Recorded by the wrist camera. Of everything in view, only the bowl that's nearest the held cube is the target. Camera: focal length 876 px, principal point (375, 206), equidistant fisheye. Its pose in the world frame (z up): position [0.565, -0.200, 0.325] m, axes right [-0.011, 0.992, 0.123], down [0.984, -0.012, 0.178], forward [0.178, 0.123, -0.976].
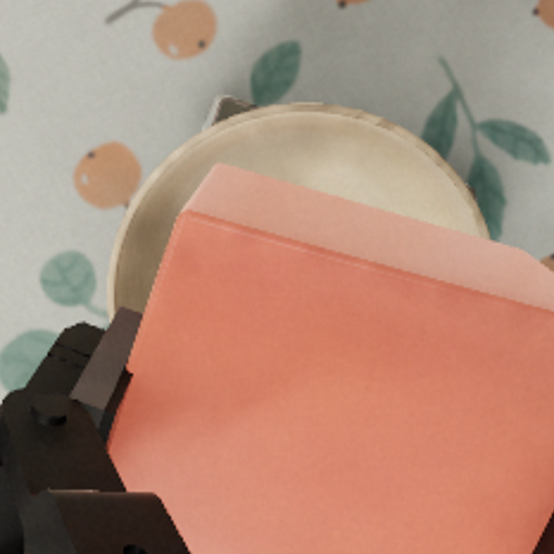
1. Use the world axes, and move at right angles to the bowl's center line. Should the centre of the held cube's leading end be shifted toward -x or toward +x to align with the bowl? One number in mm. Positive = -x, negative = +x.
-6.0
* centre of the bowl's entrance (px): (305, 303)

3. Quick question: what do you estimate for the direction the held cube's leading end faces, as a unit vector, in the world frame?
[0.03, 0.02, -1.00]
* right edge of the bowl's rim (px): (491, 273)
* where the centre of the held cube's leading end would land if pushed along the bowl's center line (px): (302, 284)

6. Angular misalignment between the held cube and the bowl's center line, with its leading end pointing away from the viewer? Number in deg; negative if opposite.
2

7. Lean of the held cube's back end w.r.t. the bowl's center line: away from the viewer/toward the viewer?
toward

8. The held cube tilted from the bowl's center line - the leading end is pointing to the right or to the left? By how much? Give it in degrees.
right, 1°

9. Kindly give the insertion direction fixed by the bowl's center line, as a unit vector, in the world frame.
[0.00, 0.00, -1.00]

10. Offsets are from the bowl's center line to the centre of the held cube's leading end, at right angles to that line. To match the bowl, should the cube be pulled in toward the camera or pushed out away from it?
Pushed out

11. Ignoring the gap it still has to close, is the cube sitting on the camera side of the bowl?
Yes
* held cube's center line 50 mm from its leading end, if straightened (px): (332, 460)
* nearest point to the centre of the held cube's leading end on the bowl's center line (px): (318, 384)
